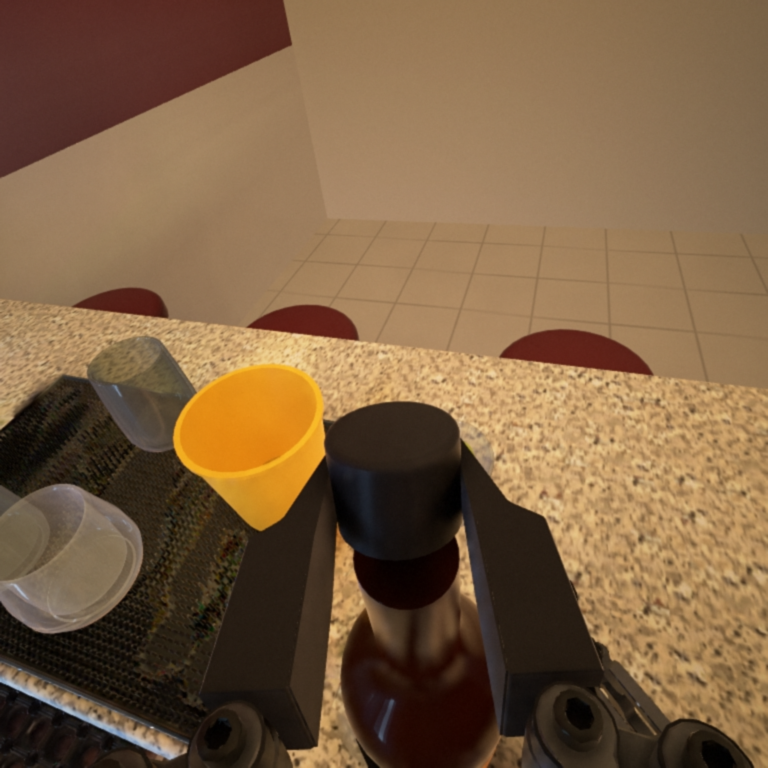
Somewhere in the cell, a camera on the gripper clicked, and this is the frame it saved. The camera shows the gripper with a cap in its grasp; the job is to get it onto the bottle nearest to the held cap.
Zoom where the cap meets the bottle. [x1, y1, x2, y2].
[200, 330, 540, 670]
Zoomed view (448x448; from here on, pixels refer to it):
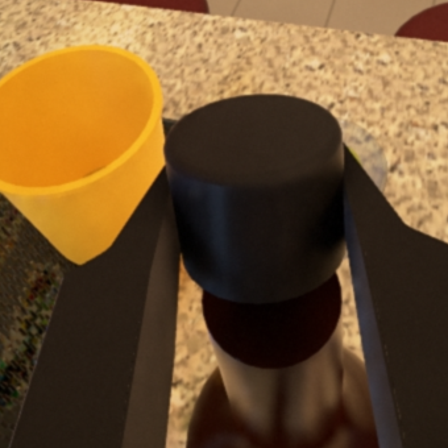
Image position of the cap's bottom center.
(263, 241)
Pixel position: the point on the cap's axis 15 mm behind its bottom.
(256, 173)
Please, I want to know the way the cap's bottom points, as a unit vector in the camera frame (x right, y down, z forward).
[0.10, 0.92, 0.39]
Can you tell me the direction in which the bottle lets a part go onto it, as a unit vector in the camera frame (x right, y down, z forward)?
[0.10, 0.71, 0.70]
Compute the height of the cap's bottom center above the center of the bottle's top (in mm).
13 mm
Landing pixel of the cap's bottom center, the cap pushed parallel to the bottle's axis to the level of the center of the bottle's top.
(268, 273)
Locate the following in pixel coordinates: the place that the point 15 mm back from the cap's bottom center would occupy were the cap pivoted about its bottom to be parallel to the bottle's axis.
(256, 197)
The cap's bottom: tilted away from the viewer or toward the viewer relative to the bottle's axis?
toward
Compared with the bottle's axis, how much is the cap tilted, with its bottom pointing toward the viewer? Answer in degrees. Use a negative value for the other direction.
21
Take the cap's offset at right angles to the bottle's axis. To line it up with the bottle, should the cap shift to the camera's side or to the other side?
the camera's side
